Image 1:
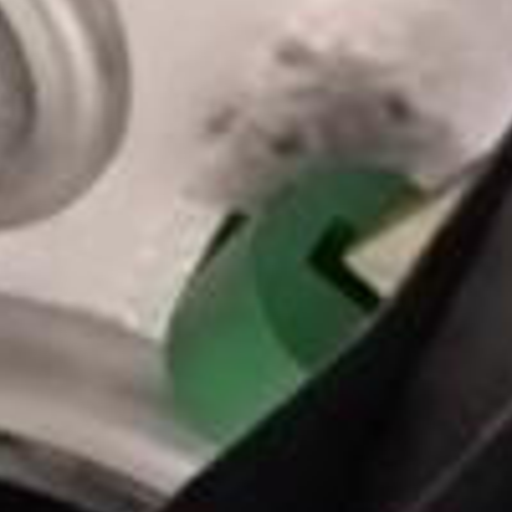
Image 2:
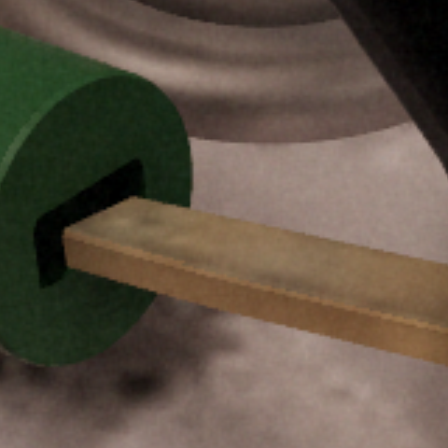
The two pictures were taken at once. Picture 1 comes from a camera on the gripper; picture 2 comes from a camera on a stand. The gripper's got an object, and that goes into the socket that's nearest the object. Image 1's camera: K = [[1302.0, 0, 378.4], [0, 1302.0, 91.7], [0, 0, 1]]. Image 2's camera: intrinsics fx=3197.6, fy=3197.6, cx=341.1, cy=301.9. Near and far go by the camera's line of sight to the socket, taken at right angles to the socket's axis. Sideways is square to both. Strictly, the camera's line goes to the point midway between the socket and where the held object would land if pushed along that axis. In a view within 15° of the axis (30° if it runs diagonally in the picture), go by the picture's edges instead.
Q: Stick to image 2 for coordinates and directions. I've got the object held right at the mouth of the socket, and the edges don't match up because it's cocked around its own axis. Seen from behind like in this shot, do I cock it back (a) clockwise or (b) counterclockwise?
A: b
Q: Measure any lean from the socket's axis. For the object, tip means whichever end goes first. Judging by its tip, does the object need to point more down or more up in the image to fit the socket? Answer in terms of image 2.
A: up
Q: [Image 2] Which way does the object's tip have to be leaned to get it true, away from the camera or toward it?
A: Toward
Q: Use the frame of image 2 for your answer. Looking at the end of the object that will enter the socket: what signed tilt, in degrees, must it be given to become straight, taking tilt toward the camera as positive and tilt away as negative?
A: 6°
